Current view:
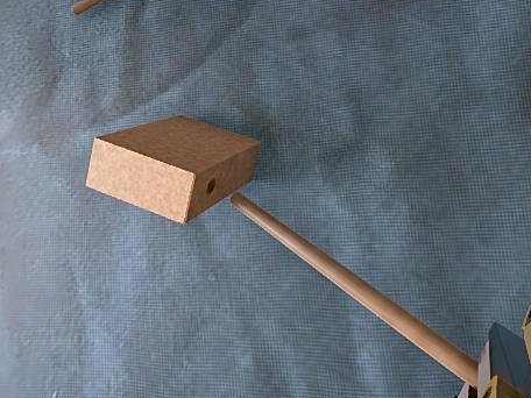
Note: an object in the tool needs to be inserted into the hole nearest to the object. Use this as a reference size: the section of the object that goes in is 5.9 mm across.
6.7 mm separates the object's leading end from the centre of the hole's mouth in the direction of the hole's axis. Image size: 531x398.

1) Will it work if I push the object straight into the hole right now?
Not yet. Tilt the object's tail end 14° toward the top of the picture and 11° away from the viewer, pivoting on its leading end. Shift the object 0.6 mm toward the top of the picture and 8.6 mm toward the viewer. Then guide it straight in.
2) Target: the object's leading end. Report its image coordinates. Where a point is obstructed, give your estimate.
x=234, y=196
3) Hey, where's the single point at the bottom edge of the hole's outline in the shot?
x=207, y=195
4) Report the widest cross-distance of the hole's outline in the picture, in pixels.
18 px
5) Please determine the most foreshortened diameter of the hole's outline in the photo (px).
7 px
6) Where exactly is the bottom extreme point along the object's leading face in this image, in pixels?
x=230, y=202
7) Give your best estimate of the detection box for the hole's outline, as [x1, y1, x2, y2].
[206, 177, 215, 195]
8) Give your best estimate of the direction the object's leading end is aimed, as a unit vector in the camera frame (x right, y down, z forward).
[-0.78, -0.42, 0.47]
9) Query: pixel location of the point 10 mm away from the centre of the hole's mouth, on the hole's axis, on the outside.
x=235, y=195
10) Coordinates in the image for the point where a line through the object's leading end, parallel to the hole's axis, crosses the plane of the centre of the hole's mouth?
x=218, y=191
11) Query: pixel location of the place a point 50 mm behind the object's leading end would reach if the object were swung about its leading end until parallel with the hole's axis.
x=358, y=242
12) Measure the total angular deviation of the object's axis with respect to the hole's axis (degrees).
17°
